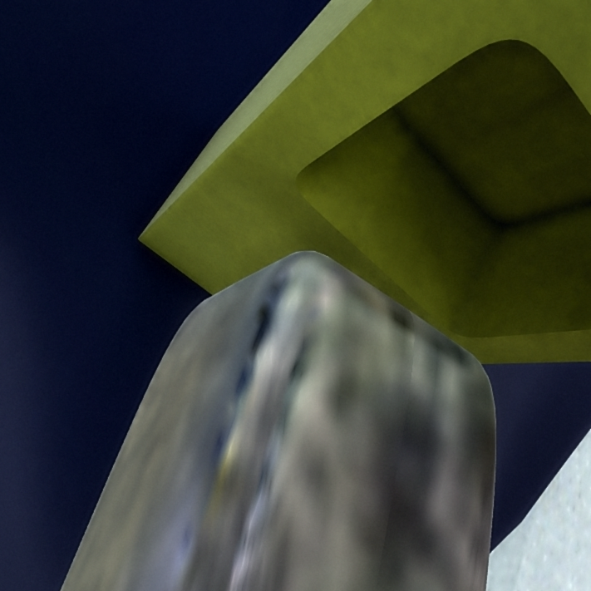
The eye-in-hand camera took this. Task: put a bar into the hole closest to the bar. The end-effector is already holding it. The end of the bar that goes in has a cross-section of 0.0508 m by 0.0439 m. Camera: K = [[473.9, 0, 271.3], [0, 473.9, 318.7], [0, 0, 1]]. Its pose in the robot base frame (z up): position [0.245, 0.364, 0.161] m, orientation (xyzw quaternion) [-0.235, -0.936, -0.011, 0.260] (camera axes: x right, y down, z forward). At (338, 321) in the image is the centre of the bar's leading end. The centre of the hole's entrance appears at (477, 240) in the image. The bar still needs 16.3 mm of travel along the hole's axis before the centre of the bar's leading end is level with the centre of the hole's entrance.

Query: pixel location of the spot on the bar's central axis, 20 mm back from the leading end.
(312, 419)
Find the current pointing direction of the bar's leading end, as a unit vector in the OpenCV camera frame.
[0.29, -0.87, 0.39]
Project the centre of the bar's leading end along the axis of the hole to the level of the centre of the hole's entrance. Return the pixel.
(370, 257)
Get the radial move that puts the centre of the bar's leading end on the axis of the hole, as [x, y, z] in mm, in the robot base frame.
[-1.7, 3.1, 23.3]
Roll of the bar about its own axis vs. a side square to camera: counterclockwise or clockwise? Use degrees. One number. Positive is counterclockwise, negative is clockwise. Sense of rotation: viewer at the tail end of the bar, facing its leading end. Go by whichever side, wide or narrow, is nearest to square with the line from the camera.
-35
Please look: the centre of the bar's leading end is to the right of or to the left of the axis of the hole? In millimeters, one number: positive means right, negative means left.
-16.4
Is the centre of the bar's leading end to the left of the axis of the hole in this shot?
yes
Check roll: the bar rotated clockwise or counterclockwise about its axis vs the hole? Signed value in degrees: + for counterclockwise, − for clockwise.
0
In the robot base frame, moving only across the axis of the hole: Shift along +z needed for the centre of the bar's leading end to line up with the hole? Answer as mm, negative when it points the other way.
+23.3
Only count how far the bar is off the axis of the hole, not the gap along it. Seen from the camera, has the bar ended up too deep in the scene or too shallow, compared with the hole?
Too deep
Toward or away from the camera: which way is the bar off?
Away from the camera
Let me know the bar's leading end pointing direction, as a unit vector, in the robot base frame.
[-0.80, -0.59, -0.11]
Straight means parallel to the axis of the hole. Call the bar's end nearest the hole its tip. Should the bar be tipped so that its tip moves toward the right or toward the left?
Its tip should move toward the right.
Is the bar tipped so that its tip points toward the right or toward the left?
Its tip points toward the left.
